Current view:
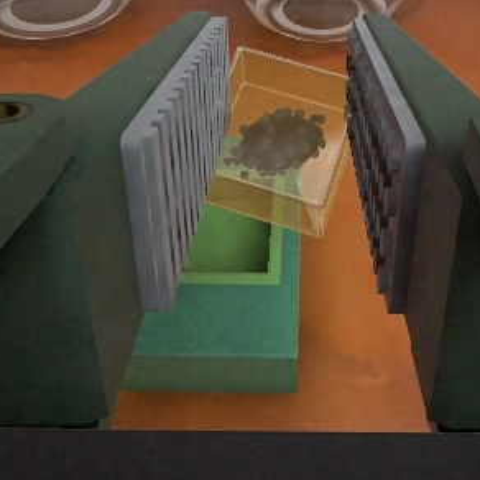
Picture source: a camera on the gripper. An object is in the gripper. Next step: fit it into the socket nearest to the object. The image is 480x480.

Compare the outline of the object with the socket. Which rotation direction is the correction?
Counterclockwise

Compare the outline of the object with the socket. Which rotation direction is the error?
Clockwise

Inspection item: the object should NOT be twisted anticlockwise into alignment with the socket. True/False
False

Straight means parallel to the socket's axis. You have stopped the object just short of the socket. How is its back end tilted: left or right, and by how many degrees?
Left, 3°

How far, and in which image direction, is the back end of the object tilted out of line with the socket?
3° to the left

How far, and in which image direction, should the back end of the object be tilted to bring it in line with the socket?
3° to the right

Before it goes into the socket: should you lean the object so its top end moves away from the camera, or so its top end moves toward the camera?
away

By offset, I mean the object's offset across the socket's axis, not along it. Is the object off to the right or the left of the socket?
It's off to the right.

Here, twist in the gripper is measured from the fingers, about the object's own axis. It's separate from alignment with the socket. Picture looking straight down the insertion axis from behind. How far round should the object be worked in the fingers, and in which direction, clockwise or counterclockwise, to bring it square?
17° counterclockwise

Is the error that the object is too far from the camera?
No

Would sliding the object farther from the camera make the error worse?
No
